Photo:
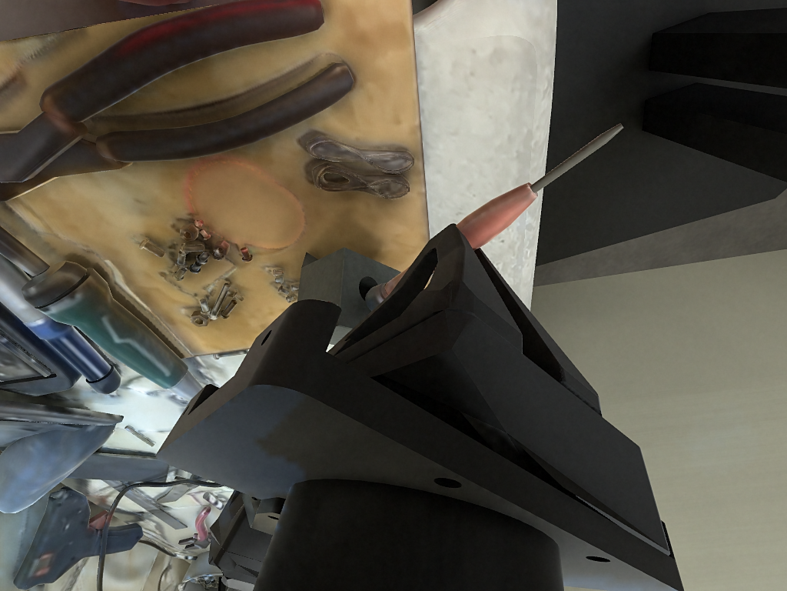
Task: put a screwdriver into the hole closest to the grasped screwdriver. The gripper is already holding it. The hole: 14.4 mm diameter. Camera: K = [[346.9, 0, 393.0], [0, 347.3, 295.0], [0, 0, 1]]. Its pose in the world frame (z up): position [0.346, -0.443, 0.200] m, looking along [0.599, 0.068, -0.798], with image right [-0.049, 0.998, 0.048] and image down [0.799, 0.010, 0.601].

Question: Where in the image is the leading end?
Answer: (373,303)
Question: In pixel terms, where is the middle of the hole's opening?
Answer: (369,289)
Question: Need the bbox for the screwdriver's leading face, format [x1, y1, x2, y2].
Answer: [364, 293, 383, 314]
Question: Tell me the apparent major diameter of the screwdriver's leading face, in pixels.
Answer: 24 px
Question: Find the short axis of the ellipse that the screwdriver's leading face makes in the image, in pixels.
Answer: 17 px
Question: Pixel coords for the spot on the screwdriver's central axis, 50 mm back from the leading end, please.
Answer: (443,253)
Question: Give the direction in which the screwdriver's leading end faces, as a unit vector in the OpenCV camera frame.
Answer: [-0.61, 0.43, 0.67]
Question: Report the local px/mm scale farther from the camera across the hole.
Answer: 1.4
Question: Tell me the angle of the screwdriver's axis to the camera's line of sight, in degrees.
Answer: 45 degrees
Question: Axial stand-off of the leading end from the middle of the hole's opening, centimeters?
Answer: 0.37 cm
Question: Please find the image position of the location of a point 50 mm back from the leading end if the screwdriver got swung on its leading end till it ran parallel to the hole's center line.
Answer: (456,280)
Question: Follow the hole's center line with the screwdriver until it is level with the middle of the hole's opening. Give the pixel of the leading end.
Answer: (368,305)
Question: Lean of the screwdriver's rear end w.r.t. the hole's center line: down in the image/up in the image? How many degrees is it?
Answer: up, 14 degrees
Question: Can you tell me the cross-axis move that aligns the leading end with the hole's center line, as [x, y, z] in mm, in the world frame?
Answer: [-4.7, 0.3, -6.7]
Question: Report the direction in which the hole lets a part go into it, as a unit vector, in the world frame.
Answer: [0.60, -0.67, -0.44]
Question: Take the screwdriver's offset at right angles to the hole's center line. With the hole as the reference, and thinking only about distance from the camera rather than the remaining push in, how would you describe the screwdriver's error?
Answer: Closer to the camera than the target
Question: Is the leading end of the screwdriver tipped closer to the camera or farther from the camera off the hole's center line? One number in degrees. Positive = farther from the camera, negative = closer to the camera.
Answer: 1
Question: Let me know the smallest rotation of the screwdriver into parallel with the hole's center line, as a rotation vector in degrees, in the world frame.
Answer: [3, 9, -10]
